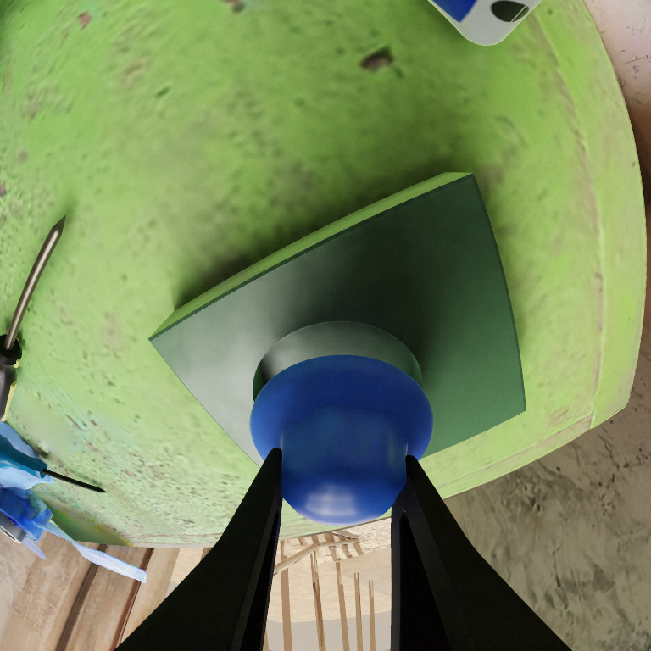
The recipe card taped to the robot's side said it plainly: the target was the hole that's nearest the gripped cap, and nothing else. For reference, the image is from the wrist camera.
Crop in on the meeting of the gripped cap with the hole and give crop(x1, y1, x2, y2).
crop(140, 230, 440, 530)
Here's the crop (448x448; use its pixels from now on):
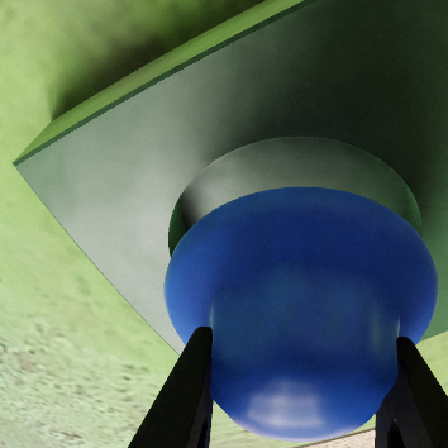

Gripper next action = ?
Swing the gripped cap's back end 2° to the right, pivoting on its leading end. Then push it straight in.
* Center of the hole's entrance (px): [296, 252]
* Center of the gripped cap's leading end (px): [301, 301]
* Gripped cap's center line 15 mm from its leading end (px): [301, 358]
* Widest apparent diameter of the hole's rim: 254 px
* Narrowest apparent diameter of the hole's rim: 198 px
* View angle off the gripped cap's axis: 46°
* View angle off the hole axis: 40°
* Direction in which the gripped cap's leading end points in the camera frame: [0.04, -0.45, 0.89]
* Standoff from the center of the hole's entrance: 16 mm
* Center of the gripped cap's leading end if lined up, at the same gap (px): [299, 302]
